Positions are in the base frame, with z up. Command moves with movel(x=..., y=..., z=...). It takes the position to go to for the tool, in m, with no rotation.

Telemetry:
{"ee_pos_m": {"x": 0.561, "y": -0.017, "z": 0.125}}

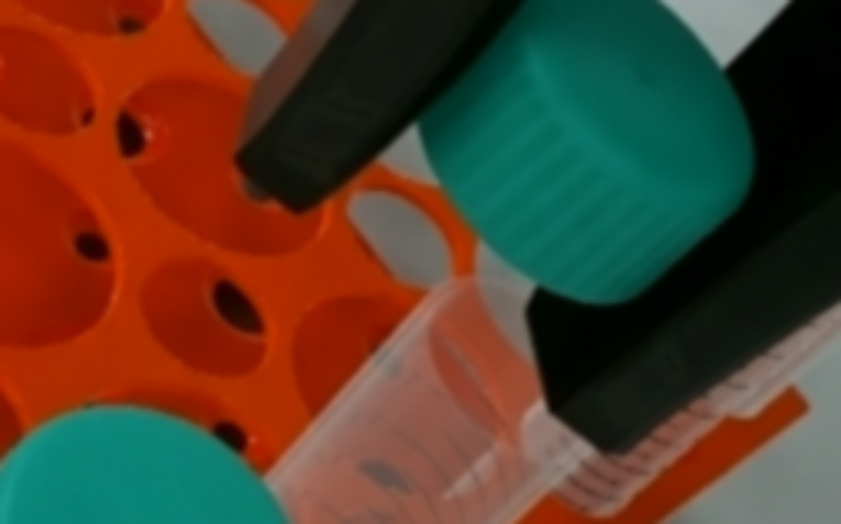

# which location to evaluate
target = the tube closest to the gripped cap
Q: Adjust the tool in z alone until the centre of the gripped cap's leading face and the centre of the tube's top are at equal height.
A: movel(x=0.561, y=-0.017, z=0.107)
